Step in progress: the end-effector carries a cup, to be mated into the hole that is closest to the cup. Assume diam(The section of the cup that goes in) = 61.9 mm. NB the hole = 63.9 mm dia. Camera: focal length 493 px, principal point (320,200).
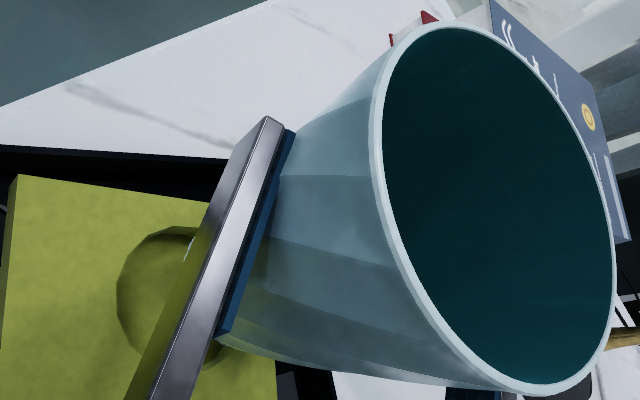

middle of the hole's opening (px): (189,296)
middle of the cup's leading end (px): (249,277)
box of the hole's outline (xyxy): [116, 226, 251, 374]
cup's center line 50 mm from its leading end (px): (317,255)
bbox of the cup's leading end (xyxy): [181, 210, 307, 350]
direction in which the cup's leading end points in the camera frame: [-0.58, 0.27, 0.77]
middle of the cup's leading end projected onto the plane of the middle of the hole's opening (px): (215,289)
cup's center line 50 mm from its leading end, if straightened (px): (330,250)
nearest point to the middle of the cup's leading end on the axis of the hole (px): (222,284)

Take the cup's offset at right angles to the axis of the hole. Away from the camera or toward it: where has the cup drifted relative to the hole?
Away from it

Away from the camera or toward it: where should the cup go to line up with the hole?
Toward it

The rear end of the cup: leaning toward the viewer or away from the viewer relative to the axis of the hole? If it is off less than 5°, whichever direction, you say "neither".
toward
